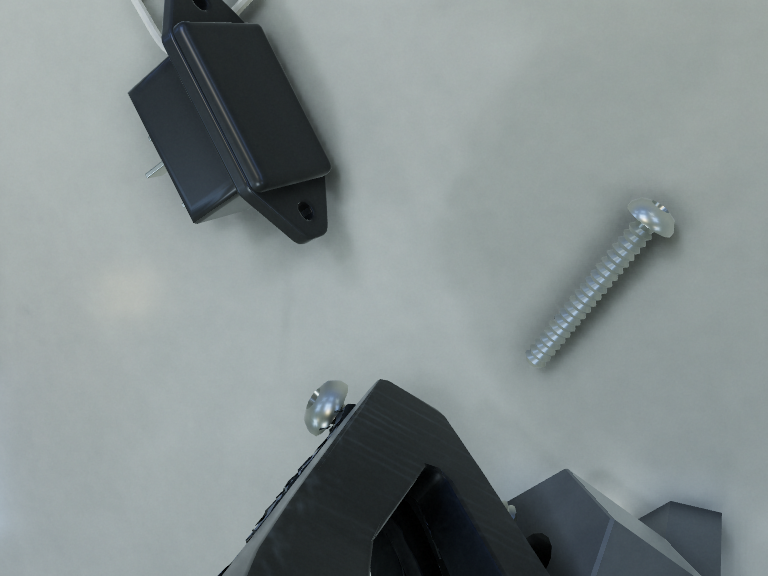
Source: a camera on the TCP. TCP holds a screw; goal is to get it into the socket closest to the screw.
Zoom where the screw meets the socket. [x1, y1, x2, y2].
[460, 426, 610, 576]
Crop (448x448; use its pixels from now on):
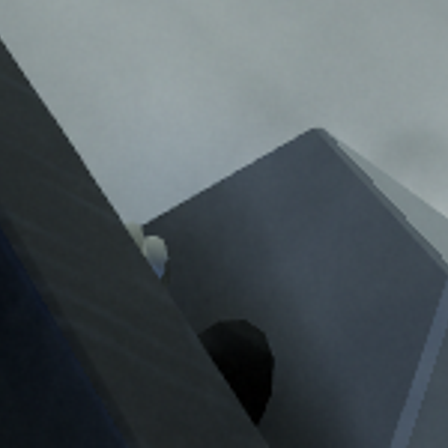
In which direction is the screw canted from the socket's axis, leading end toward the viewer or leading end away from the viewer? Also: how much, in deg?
5° toward
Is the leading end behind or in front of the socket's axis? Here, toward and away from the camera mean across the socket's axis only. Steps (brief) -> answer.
Leading end at (153, 286), socket at (211, 396)
Gap along the axis ≈ 3.3 mm
Pushed straight in, it lands at (202, 318)
Its miss has a component of 47.5 px away from the viewer
Scale that way ≈ 13.44 px/mm
Offset = 47.5 / 13.44 = 3.5 mm
Final answer: Behind
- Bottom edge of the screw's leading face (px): (131, 325)
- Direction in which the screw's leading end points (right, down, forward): [0.80, 0.54, 0.24]
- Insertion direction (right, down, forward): [0.76, 0.57, 0.32]
